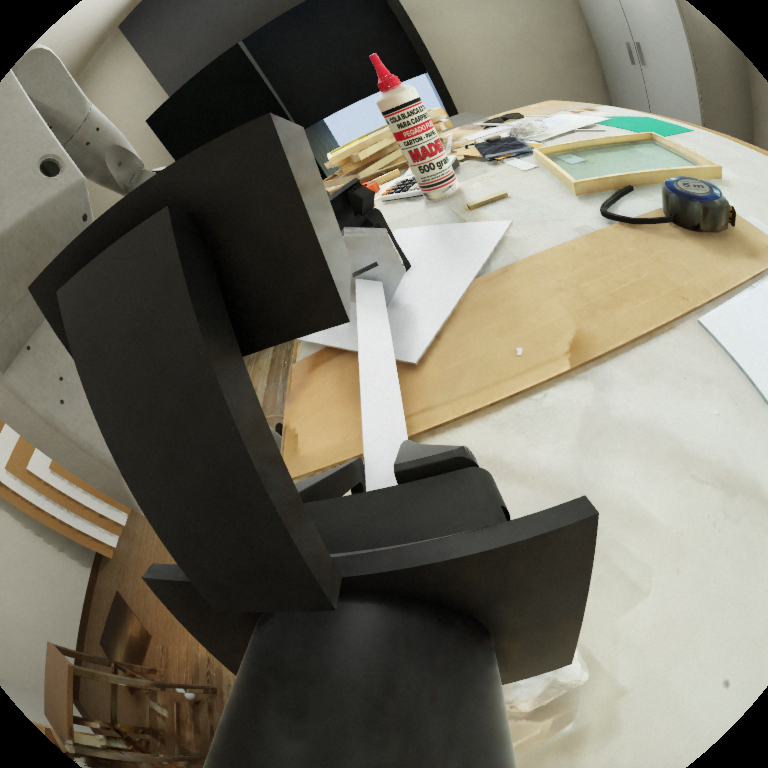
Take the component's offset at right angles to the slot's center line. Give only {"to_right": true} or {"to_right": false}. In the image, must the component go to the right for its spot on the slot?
{"to_right": false}

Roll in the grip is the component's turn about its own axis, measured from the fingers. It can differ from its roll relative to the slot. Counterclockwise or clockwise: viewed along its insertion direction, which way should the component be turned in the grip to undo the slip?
It should be turned counterclockwise in the grip.

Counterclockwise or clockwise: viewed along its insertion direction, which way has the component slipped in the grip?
It has slipped clockwise in the grip.

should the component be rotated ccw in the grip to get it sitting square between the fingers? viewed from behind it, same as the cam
yes

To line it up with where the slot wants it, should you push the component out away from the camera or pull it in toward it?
Pull in

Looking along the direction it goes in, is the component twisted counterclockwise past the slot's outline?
No.
